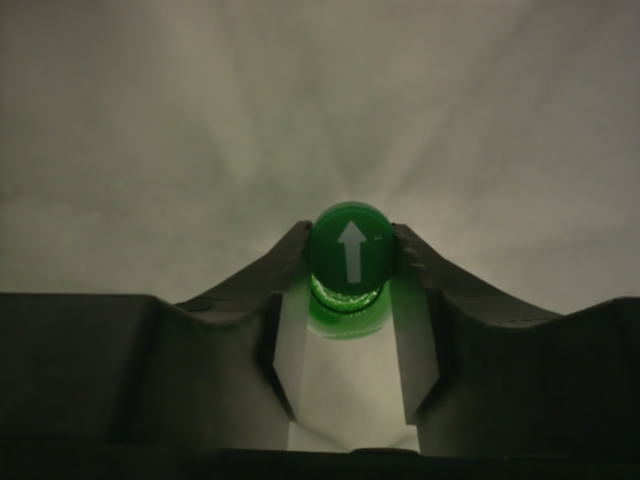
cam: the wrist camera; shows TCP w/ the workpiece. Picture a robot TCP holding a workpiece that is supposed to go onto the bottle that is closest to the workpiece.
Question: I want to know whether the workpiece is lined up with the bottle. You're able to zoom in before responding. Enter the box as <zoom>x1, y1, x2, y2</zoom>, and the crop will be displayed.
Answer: <zoom>190, 150, 400, 360</zoom>
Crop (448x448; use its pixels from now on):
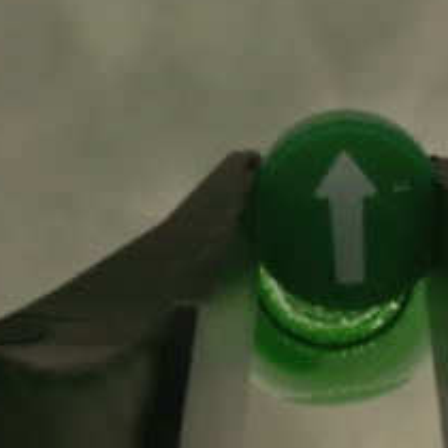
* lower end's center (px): [345, 201]
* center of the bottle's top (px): [333, 259]
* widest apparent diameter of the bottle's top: 148 px
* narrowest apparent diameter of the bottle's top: 145 px
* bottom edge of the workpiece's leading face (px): [345, 291]
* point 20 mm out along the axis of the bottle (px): [334, 249]
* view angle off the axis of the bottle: 4°
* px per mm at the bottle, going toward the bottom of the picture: 5.9
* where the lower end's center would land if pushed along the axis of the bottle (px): [344, 208]
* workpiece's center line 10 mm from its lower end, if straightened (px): [347, 192]
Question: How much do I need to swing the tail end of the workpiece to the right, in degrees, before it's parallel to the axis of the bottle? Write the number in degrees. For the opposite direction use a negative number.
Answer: 0
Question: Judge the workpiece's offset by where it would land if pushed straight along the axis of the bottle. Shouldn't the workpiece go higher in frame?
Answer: No
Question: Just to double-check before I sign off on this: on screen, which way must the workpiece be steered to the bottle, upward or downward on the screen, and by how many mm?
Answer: Downward, 8.6 mm
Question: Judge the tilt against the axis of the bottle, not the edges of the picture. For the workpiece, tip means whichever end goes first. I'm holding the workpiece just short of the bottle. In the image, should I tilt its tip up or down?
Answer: Down
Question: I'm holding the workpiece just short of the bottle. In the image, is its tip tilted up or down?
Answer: Up
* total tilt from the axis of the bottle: 20°
